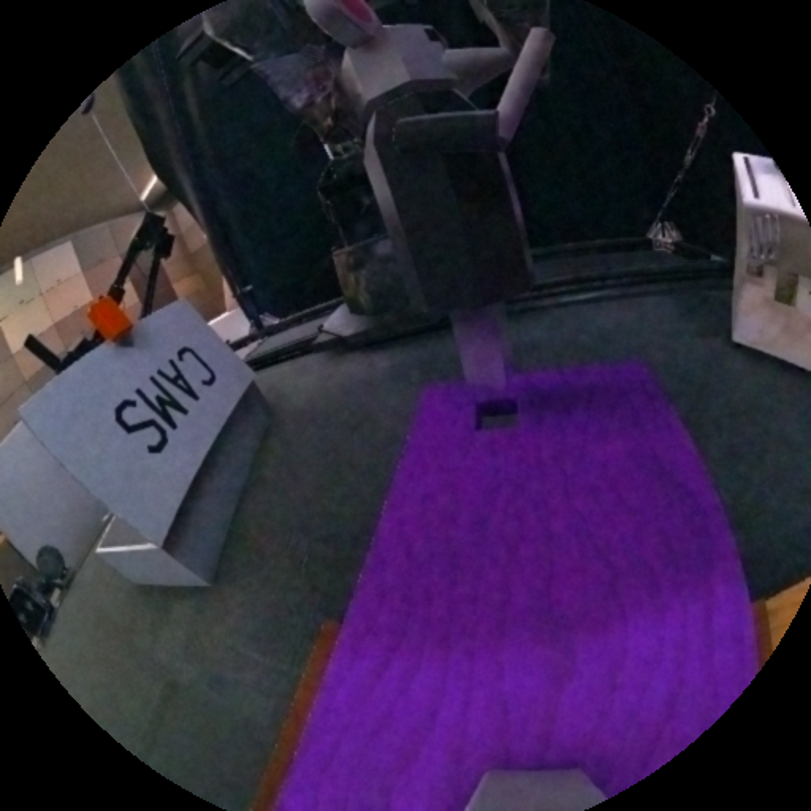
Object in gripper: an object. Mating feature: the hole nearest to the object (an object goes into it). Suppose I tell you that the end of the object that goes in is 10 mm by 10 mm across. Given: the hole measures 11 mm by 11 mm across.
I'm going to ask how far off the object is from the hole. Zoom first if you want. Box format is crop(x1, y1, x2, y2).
crop(390, 270, 620, 500)
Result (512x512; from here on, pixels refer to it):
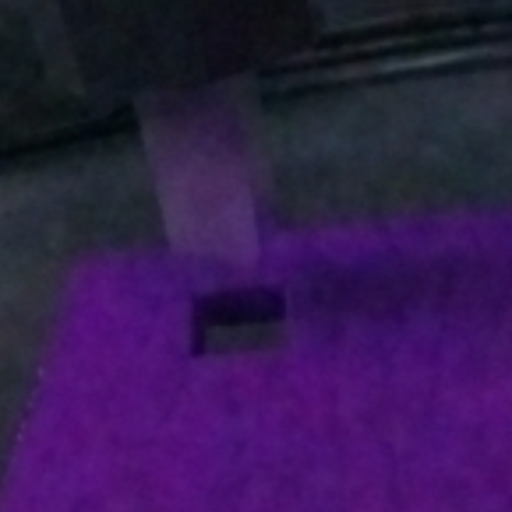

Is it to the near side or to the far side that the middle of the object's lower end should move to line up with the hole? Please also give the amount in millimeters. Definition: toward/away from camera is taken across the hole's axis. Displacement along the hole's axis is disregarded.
Far side, 1.5 mm

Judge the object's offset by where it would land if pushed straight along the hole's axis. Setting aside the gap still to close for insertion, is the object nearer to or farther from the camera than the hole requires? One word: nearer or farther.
nearer

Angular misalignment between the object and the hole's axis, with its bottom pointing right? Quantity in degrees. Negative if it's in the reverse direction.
-1

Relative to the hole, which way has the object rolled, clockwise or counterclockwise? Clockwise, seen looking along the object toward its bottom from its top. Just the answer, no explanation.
Clockwise

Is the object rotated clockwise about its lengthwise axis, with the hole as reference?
Yes

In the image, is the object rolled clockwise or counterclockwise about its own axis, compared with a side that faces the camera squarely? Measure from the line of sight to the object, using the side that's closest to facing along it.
Clockwise

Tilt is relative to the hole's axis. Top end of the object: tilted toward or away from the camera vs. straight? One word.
away

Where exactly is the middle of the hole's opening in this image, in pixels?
x=241, y=317

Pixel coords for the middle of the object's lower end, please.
x=232, y=261

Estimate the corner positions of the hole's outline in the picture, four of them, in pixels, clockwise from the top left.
x=196, y=293, x=286, y=283, x=291, y=344, x=190, y=353

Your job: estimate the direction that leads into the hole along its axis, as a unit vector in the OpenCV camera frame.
[0.31, 0.78, 0.54]

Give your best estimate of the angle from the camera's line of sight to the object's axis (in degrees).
60 deg

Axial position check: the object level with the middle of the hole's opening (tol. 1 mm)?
No

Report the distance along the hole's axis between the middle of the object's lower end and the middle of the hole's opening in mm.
9.2 mm

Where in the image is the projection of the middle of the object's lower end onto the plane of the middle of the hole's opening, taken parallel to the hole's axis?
x=243, y=324

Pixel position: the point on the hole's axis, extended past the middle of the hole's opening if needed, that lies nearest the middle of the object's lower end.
x=229, y=254

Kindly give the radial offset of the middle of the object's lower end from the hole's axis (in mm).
1.5 mm
